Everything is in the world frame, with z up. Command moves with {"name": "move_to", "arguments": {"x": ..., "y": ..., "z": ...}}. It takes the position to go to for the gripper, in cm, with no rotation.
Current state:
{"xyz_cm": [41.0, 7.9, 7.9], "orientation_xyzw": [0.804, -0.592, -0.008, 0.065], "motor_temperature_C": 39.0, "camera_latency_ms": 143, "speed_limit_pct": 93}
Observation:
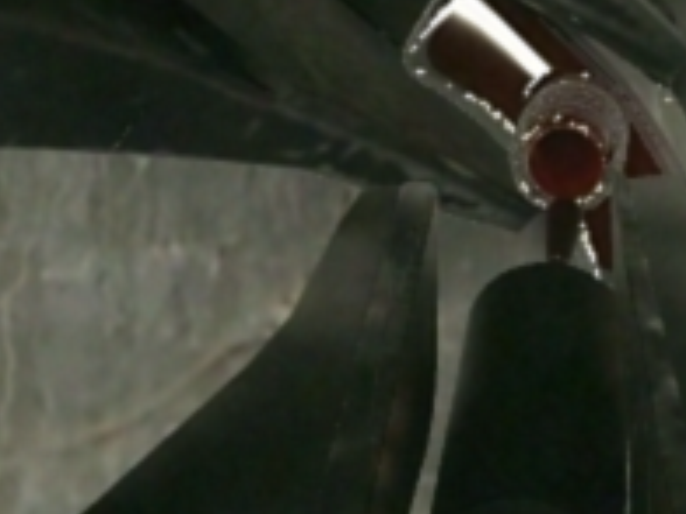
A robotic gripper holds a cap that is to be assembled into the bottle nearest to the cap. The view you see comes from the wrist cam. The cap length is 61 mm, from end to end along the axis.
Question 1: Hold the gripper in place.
{"name": "move_to", "arguments": {"x": 41.0, "y": 7.9, "z": 7.9}}

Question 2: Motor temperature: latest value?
39.0 C
